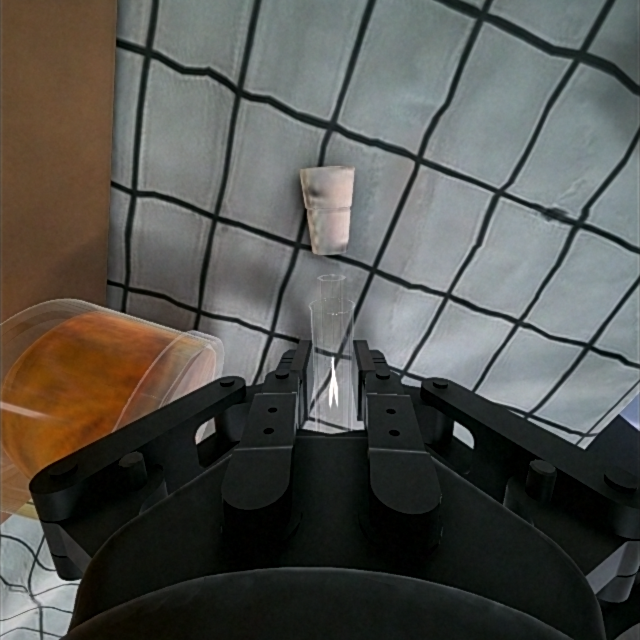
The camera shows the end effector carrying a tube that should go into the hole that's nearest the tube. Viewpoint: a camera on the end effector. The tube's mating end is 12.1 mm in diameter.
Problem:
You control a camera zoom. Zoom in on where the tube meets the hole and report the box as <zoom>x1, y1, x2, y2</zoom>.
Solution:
<zoom>240, 210, 390, 360</zoom>
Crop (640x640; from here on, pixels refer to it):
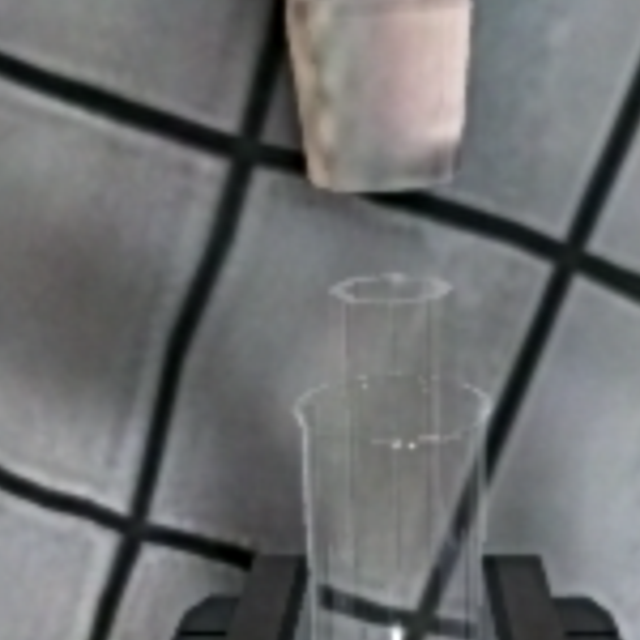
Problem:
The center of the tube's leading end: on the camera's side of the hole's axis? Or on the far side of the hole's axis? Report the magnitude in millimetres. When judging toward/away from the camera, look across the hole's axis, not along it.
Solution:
Hard to tell from this view: somewhere between 8.0 mm to the camera's side and 3.0 mm to the far side. A closer look or another angle would help.
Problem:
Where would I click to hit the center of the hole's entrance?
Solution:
(384, 178)
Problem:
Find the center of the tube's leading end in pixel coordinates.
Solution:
(390, 288)
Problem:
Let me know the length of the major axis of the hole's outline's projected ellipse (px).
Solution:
134 px
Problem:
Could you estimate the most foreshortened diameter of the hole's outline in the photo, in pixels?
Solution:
25 px
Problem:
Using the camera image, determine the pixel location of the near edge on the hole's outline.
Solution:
(384, 191)
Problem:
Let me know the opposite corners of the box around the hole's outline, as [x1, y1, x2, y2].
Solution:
[317, 165, 450, 191]
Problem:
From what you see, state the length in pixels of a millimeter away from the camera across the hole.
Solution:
1.9
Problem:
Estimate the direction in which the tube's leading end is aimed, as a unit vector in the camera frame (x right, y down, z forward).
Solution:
[-0.03, -0.93, -0.36]
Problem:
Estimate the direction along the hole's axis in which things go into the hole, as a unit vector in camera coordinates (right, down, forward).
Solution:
[-0.05, -0.92, -0.38]
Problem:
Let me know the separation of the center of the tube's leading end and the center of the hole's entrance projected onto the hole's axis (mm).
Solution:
11.3 mm
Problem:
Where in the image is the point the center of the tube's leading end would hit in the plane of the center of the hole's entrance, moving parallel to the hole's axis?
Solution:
(386, 177)
